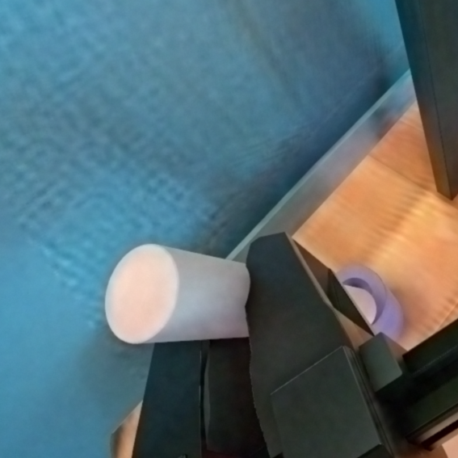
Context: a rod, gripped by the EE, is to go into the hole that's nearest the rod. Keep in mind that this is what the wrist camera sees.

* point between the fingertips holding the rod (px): [241, 272]
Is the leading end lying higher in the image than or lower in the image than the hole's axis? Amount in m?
lower, 0.0059 m
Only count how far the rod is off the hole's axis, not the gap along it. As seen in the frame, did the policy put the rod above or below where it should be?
Below
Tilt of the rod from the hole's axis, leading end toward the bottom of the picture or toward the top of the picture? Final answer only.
up
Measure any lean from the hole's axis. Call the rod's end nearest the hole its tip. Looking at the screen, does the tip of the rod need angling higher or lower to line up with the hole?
Lower
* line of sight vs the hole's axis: 24°
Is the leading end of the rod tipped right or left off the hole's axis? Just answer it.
right
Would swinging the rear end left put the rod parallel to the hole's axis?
no
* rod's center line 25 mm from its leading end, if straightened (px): [336, 287]
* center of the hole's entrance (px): [353, 297]
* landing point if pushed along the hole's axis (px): [360, 311]
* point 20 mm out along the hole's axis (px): [337, 281]
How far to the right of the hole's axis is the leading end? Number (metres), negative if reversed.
0.0026
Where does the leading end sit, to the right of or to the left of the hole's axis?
right
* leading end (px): [357, 308]
